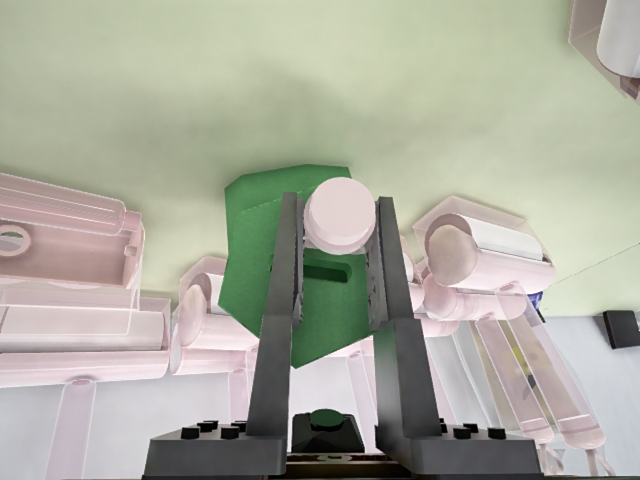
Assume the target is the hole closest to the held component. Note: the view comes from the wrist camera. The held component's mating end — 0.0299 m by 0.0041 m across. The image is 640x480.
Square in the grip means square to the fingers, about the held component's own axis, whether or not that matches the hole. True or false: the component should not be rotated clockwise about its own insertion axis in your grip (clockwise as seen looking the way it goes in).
True
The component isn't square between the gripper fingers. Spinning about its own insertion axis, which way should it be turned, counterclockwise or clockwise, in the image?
counterclockwise
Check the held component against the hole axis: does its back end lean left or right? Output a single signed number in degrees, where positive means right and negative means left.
0
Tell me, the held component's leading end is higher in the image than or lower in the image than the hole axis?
Higher
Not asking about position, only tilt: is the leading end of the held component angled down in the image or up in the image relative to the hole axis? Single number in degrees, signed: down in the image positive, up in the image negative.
+1
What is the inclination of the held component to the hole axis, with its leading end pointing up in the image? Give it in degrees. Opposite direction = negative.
-1
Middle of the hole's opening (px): [309, 268]
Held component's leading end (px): [329, 247]
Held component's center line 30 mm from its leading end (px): [338, 218]
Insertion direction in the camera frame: [-0.07, 0.30, 0.95]
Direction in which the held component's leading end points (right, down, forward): [-0.07, 0.32, 0.94]
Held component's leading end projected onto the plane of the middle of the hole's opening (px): [328, 249]
